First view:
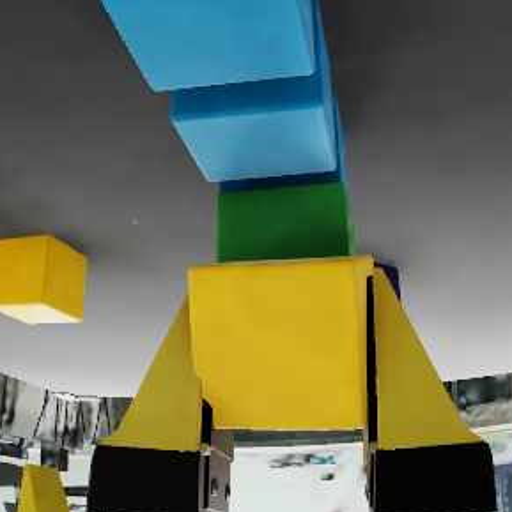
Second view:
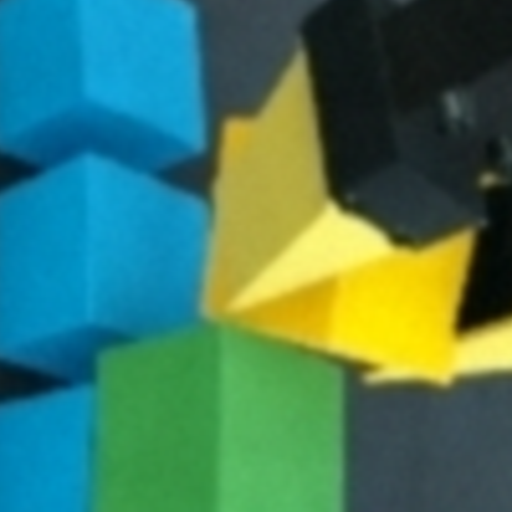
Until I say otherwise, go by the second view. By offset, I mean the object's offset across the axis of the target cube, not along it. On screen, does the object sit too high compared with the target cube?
No

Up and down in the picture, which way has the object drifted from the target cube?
Down

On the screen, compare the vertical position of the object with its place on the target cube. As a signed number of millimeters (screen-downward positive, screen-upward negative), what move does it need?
-2.8 mm

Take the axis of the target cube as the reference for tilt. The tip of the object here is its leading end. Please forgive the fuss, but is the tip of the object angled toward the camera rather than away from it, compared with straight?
No

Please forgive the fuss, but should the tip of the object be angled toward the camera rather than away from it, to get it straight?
Yes

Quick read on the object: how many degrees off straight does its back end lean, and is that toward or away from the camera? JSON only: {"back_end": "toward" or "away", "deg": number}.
{"back_end": "toward", "deg": 11}

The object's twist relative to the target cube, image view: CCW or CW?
CCW

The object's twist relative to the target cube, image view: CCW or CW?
CCW

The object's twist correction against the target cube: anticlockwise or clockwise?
The twist correction is clockwise.

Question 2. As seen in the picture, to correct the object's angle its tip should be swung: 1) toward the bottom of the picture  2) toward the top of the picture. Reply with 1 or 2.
1

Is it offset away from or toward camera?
Away

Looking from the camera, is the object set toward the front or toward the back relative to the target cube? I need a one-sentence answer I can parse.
It is set toward the back.

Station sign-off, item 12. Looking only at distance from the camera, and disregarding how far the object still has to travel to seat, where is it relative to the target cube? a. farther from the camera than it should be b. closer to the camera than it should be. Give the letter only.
a
